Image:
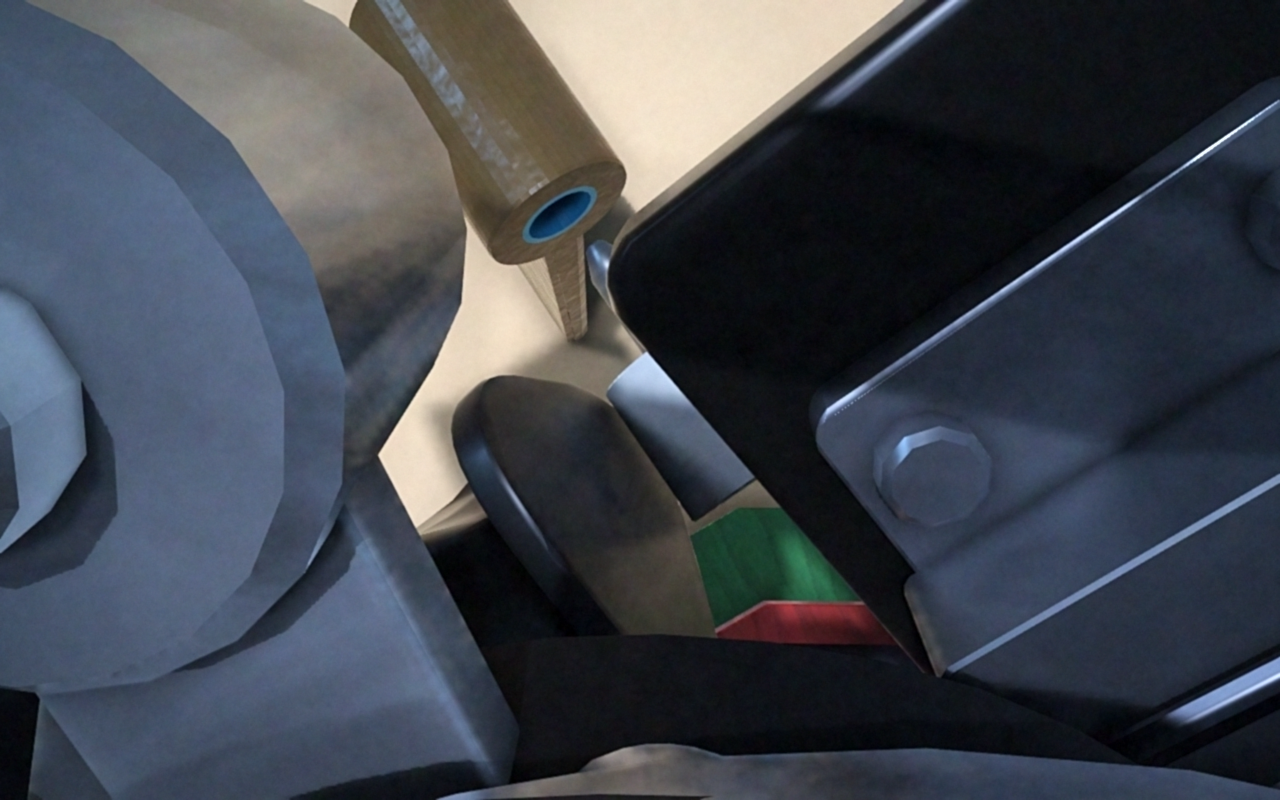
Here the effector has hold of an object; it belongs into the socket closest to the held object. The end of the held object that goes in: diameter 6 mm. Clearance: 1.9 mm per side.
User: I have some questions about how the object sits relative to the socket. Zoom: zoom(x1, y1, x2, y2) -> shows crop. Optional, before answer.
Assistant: zoom(490, 130, 630, 270)
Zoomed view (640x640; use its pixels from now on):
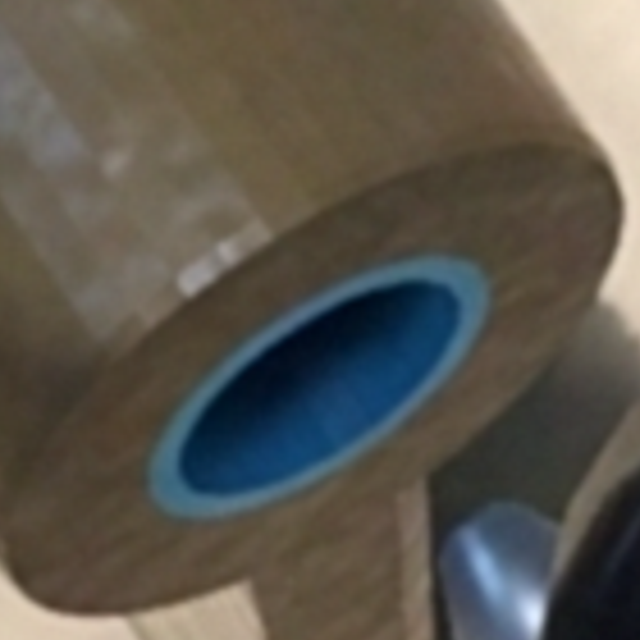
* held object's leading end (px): x=474, y=525
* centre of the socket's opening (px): x=320, y=390
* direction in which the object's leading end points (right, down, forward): [-0.56, -0.81, 0.14]

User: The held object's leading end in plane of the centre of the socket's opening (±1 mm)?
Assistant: no
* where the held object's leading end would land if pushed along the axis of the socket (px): x=361, y=359
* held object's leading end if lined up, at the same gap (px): x=433, y=555

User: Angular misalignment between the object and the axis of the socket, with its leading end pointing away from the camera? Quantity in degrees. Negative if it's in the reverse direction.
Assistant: -4

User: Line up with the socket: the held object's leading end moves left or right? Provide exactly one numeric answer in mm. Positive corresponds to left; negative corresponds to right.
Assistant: +1.5

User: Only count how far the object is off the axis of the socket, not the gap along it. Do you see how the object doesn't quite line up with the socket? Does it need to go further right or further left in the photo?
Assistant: It needs to go further left.
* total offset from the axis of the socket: 1.5 mm
